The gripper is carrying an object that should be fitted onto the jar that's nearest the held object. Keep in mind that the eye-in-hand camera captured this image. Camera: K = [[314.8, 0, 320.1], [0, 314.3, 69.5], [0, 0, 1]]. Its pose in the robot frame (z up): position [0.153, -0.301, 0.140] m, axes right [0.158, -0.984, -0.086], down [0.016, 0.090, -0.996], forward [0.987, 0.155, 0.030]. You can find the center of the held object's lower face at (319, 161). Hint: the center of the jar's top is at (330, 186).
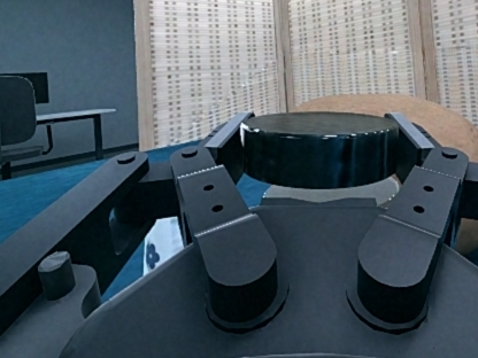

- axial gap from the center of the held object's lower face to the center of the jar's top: 11.8 mm
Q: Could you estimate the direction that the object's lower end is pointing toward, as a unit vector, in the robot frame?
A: [0.00, 0.09, -1.00]
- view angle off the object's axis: 74 deg
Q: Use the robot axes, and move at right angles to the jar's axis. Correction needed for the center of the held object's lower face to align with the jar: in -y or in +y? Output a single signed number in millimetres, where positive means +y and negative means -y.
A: -3.3
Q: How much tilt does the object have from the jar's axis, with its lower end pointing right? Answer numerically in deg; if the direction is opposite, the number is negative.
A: -5
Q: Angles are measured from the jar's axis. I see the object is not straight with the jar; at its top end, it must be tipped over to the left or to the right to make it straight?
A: It must be tipped to the left.
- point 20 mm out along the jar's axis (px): (326, 140)
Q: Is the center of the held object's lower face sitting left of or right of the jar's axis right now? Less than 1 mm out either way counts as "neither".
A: left
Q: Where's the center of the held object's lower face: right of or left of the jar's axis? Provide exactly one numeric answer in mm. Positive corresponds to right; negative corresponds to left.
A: -3.9
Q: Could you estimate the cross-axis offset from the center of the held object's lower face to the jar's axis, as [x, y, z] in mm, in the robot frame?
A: [3.5, -3.3, 0.0]
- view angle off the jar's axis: 71 deg
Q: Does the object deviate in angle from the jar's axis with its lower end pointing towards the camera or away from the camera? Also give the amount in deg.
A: 1 deg away
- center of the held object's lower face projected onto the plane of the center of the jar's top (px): (321, 189)
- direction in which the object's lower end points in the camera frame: [-0.01, 1.00, -0.01]
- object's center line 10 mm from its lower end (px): (319, 137)
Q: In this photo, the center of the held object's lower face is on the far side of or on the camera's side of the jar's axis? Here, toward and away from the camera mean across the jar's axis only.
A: camera's side
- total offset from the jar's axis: 4.8 mm
